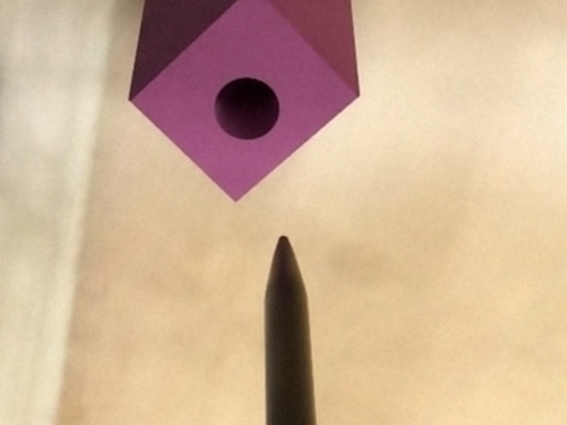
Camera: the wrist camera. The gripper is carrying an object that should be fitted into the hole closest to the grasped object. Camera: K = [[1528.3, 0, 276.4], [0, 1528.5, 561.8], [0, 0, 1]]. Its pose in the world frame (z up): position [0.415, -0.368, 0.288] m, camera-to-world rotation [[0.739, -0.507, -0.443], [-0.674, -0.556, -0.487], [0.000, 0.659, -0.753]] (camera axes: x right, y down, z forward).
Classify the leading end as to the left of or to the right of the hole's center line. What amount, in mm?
Right, 5.9 mm
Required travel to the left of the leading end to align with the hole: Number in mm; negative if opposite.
5.9
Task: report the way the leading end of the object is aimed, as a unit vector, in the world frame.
[-0.09, -0.08, -0.99]
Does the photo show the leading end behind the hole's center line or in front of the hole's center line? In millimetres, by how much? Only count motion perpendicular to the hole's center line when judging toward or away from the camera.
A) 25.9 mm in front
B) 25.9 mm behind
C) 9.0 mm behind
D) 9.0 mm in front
C
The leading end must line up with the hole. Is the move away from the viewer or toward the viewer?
Toward
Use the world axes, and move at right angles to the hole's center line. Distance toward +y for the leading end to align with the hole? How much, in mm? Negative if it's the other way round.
10.6
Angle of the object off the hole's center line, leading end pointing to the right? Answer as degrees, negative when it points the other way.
-1
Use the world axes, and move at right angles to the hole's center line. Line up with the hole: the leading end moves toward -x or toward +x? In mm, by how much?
+x, 1.9 mm
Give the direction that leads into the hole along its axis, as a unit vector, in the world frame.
[0.00, 0.00, -1.00]
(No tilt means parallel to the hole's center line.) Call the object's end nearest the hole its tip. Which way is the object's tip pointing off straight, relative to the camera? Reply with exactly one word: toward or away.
away
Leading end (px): [283, 240]
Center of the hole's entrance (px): [246, 109]
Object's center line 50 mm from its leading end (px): [290, 400]
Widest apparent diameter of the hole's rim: 65 px
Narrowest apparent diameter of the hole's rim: 62 px
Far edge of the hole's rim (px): [246, 140]
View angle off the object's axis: 23°
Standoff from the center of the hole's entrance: 25.5 mm
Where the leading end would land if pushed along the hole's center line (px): [282, 162]
